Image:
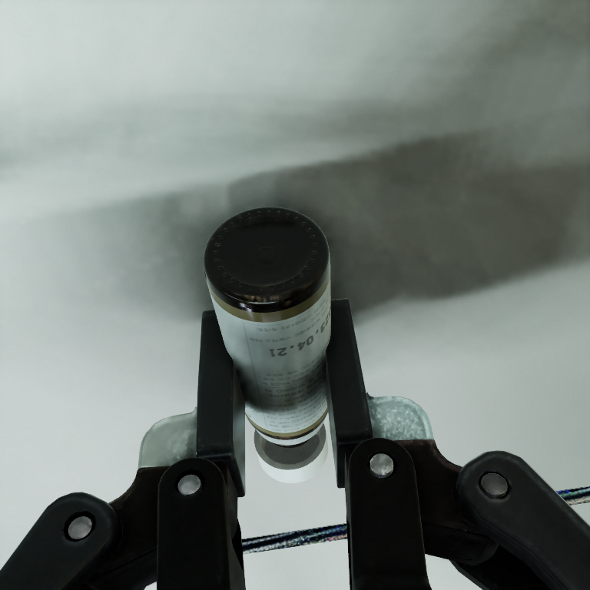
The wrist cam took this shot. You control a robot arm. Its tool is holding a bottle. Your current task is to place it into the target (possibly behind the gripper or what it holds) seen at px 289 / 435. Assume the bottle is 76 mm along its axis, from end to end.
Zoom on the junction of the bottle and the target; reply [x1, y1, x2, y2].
[150, 280, 420, 550]
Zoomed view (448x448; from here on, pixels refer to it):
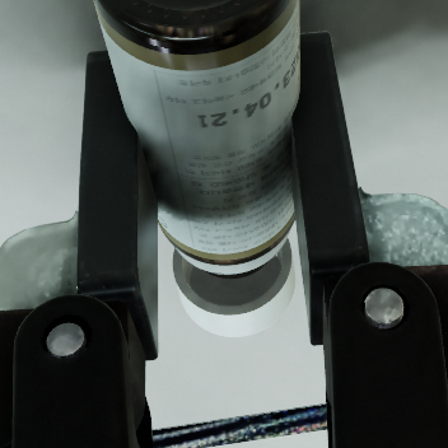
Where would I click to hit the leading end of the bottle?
(232, 234)
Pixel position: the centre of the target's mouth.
(232, 258)
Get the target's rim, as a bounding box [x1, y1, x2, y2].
[182, 213, 281, 305]
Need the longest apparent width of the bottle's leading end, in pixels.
94
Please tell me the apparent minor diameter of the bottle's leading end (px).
87
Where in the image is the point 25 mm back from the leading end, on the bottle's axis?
(222, 167)
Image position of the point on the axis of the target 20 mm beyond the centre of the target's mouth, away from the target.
(219, 200)
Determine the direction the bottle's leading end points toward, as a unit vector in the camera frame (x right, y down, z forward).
[0.05, 0.59, 0.80]
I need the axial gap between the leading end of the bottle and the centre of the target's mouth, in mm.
5.5
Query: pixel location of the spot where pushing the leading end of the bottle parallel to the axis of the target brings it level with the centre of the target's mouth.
(235, 249)
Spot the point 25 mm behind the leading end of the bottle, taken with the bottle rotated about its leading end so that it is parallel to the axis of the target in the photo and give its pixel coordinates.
(215, 157)
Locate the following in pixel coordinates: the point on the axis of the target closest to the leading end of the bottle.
(228, 243)
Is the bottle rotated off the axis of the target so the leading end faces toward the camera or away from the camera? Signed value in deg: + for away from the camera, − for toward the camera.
5
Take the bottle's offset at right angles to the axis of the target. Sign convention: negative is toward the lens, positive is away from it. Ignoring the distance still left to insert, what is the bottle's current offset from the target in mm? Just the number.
1.5
